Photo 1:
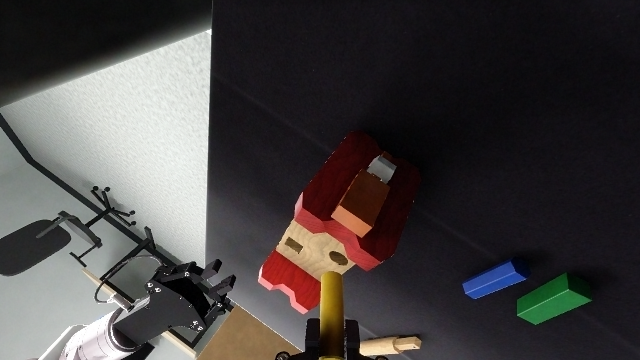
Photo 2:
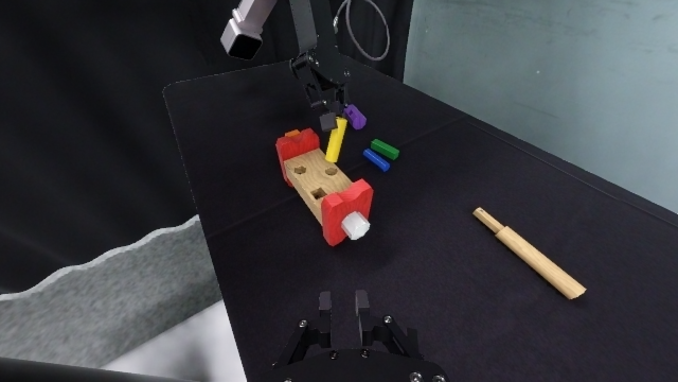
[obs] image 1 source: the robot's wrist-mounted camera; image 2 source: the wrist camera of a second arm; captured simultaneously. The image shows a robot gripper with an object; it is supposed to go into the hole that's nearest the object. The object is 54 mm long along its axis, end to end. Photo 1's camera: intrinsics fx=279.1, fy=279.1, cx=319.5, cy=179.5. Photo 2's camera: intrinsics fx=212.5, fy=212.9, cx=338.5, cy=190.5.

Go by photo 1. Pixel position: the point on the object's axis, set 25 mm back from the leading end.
(331, 311)

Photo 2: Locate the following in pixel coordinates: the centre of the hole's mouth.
(331, 171)

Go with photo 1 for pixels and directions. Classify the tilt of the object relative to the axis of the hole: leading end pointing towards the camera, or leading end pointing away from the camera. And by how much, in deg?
6° away

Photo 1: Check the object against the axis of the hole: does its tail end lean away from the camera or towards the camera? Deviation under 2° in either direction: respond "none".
towards

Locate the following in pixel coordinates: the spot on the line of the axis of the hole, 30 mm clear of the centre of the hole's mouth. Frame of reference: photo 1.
(320, 292)

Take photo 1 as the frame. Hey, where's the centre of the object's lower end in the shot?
(332, 276)

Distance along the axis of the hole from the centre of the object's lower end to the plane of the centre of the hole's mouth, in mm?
16.4 mm

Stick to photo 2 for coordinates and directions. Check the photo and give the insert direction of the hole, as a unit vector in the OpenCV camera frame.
[-0.01, 0.67, 0.75]

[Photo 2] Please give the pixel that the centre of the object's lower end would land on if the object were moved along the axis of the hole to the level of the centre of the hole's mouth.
(331, 169)

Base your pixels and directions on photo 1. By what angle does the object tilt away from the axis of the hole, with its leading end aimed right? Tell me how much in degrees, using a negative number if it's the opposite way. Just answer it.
-24

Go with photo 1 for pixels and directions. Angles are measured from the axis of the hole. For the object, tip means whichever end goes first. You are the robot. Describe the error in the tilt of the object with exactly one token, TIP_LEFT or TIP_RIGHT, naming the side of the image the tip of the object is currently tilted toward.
TIP_LEFT

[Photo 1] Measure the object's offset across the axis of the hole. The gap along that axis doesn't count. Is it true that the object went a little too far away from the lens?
No

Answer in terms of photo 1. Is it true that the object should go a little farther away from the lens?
Yes

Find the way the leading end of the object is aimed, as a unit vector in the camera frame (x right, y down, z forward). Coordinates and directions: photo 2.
[-0.24, 0.87, 0.43]

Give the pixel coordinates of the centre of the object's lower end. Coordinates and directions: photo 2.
(330, 160)

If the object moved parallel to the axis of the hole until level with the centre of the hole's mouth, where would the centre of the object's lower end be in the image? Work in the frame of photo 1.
(341, 258)

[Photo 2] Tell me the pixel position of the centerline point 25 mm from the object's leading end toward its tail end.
(335, 142)

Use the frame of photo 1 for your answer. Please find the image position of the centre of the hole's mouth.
(338, 258)

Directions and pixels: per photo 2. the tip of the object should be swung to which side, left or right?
right

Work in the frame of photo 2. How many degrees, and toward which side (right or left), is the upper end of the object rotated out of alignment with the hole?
14° to the right

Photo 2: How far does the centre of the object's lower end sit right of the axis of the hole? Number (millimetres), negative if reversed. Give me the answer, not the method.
-0.1

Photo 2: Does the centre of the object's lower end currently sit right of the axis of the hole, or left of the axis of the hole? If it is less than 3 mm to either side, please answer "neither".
neither
